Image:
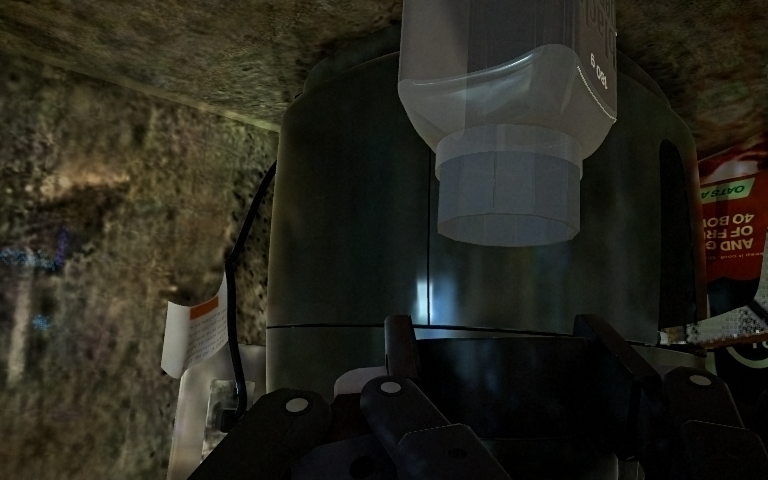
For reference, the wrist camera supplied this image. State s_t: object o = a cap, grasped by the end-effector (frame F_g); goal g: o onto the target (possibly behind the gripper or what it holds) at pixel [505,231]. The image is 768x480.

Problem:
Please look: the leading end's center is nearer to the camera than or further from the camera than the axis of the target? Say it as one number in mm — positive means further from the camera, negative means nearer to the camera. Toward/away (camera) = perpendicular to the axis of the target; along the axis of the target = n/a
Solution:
-12
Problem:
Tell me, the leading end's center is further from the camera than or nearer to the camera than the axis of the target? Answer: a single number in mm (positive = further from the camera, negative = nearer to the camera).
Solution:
-12
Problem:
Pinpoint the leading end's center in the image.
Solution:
x=497, y=339
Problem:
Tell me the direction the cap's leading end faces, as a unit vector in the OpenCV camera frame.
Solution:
[-0.02, -0.98, 0.21]
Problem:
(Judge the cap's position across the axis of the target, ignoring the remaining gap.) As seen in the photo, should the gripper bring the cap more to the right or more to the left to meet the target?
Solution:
It should bring it more to the right.
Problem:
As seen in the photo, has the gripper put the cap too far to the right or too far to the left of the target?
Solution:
It has put it too far to the left.
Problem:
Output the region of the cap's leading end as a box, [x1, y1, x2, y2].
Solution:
[409, 333, 590, 342]
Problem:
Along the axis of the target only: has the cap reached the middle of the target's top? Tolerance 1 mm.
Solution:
no
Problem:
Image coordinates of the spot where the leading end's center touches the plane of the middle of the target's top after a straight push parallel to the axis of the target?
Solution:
x=501, y=221
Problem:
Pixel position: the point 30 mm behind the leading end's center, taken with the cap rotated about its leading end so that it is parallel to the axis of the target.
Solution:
x=494, y=459
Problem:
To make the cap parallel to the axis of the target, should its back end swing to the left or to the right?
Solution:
left
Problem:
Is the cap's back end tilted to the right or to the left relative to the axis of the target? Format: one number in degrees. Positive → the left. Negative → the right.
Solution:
-4.9
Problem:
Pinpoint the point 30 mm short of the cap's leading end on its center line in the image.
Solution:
x=504, y=459
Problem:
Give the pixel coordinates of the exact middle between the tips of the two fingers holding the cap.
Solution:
x=492, y=343
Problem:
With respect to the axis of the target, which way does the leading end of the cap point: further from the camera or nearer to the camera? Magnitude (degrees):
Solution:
nearer, 1.4 degrees
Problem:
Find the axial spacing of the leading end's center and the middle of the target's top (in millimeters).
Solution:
32 mm
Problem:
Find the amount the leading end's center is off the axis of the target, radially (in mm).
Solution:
12 mm
